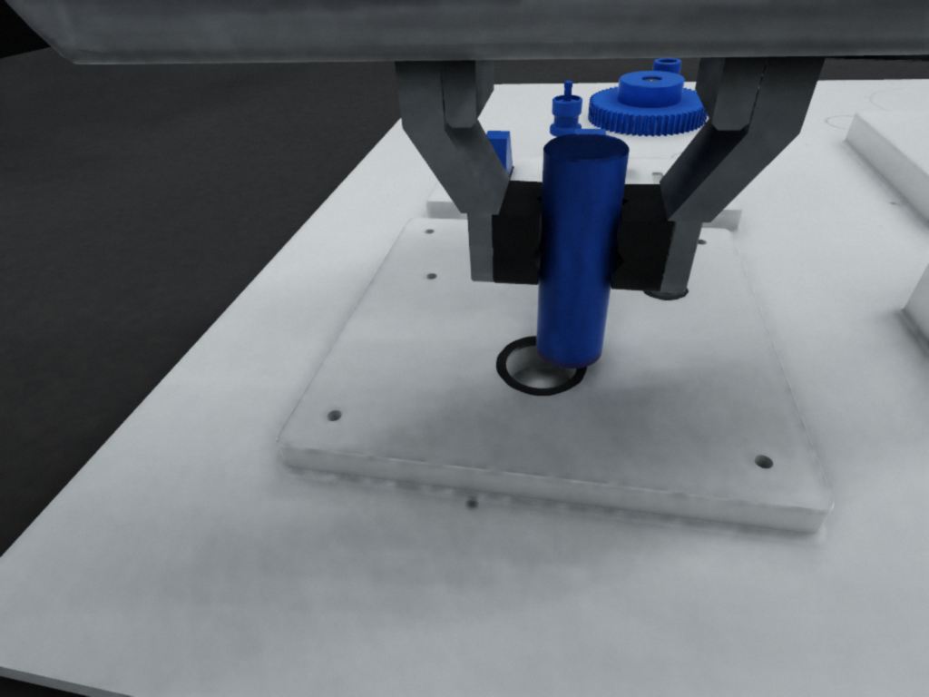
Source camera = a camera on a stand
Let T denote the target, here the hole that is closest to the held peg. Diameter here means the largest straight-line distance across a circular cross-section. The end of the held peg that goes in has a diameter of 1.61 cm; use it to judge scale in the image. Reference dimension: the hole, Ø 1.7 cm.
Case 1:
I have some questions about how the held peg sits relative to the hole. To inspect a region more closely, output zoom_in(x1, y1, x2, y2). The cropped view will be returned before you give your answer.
zoom_in(400, 80, 750, 430)
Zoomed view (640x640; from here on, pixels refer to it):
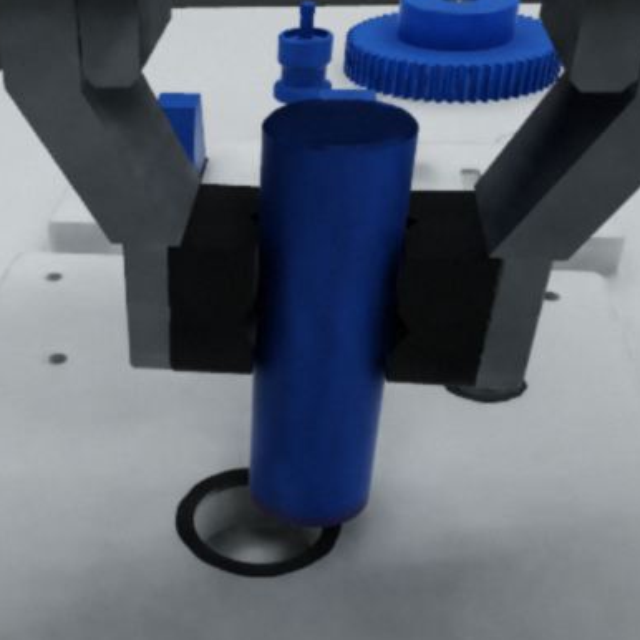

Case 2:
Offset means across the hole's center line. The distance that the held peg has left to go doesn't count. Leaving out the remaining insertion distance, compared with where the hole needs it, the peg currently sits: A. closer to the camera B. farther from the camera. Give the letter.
B

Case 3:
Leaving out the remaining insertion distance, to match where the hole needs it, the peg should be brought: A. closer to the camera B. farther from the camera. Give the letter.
A

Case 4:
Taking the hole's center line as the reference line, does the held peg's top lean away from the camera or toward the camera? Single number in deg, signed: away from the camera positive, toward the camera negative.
+1
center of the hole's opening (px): (257, 519)
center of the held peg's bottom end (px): (308, 492)
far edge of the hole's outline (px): (261, 479)
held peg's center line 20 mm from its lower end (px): (319, 364)
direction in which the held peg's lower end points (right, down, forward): [0.05, 0.78, 0.62]
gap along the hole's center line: 1.5 mm
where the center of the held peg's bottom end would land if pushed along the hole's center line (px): (307, 500)
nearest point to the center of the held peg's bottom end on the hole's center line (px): (258, 510)
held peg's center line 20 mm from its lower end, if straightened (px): (318, 365)
